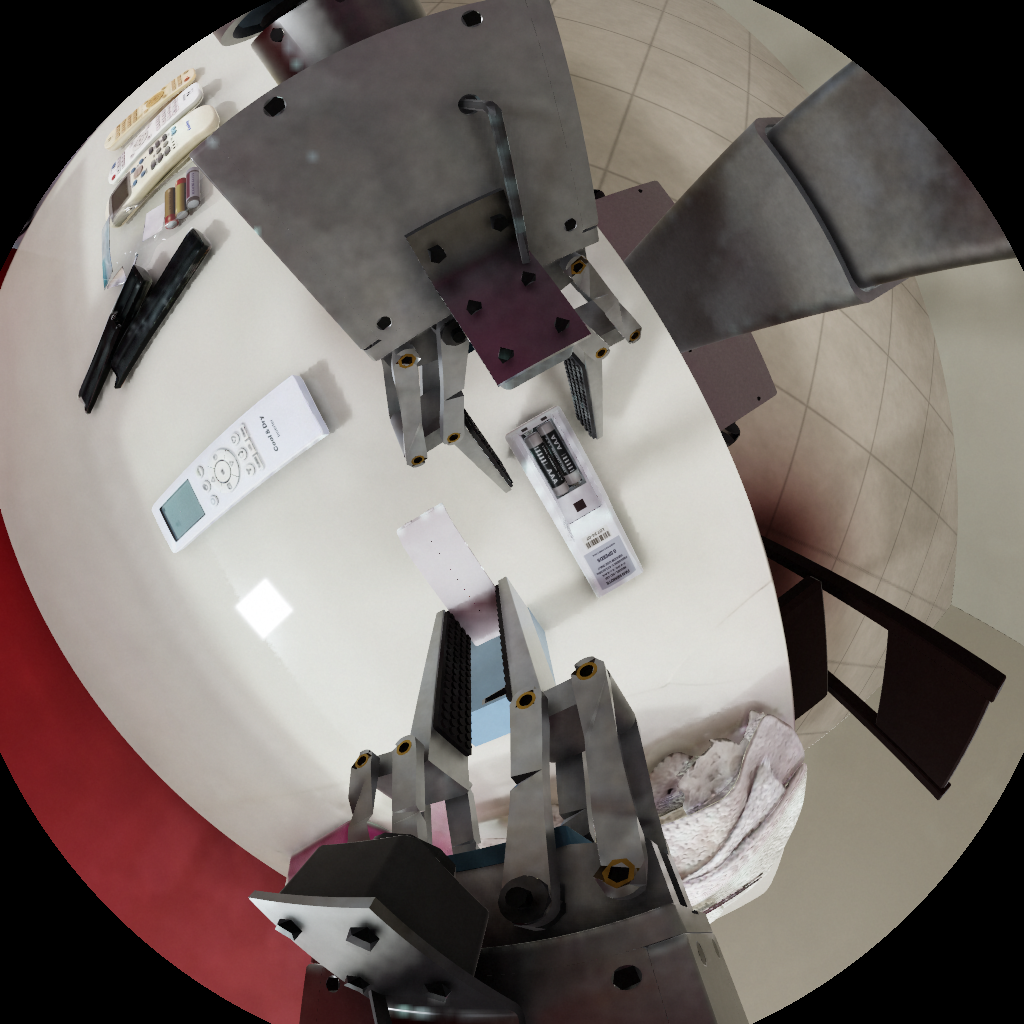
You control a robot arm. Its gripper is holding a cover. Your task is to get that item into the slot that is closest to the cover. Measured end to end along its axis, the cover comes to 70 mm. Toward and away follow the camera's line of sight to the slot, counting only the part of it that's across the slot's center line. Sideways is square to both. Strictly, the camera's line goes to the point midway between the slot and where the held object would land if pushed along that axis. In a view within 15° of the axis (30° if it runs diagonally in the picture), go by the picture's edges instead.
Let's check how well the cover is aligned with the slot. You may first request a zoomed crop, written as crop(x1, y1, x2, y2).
crop(400, 450, 670, 720)
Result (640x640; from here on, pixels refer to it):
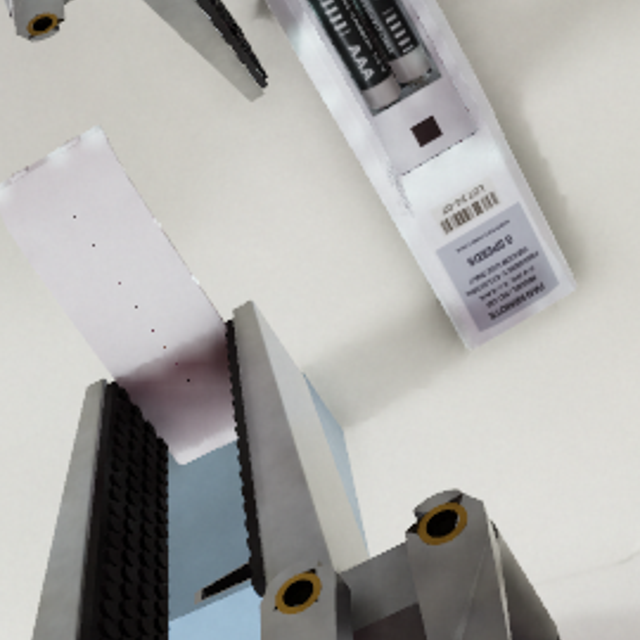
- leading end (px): (233, 438)
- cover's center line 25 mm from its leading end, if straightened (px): (166, 347)
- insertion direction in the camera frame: [0.51, 0.83, 0.22]
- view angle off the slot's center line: 56°
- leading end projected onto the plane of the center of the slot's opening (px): (325, 559)
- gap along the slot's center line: 39.2 mm

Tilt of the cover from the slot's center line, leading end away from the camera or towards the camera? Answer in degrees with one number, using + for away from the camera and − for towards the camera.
+1

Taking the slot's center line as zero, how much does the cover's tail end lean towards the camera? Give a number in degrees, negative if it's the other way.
+1
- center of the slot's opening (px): (251, 569)
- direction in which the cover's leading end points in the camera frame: [0.50, 0.83, 0.24]

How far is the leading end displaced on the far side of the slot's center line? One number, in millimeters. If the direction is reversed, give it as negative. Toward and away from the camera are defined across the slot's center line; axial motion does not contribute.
-15.0

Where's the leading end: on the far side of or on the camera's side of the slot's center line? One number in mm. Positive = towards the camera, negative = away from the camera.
+15.0
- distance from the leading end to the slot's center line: 21.3 mm
